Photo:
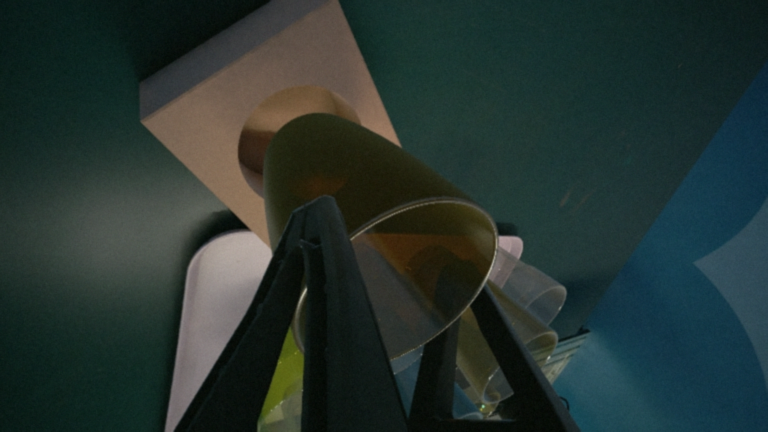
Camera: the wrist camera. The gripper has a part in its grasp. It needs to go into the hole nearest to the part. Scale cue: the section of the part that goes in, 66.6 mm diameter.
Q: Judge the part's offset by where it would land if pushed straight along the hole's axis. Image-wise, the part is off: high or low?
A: Low

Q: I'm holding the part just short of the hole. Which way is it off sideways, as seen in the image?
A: Right.

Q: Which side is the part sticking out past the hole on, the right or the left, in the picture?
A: right

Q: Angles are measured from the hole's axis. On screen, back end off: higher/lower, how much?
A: Lower, 3°

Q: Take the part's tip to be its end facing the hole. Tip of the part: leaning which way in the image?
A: Right
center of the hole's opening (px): (305, 151)
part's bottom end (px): (314, 160)
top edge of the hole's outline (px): (297, 85)
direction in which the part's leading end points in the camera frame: [-0.44, -0.56, 0.70]
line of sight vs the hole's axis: 29°
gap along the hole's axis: 6.7 mm
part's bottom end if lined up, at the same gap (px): (310, 156)
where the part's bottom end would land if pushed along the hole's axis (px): (310, 155)
